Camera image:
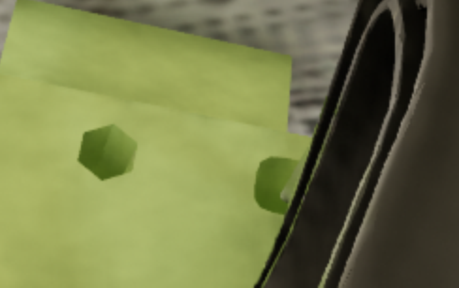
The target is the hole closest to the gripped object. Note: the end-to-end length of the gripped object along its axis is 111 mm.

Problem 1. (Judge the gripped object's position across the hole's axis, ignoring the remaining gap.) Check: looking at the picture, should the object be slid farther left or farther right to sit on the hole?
Farther left

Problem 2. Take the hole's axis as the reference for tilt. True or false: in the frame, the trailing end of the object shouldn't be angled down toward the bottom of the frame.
False

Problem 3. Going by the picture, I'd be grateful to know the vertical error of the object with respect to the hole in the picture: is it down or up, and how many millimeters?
Down, 2.9 mm

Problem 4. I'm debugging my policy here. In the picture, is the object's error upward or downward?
Downward
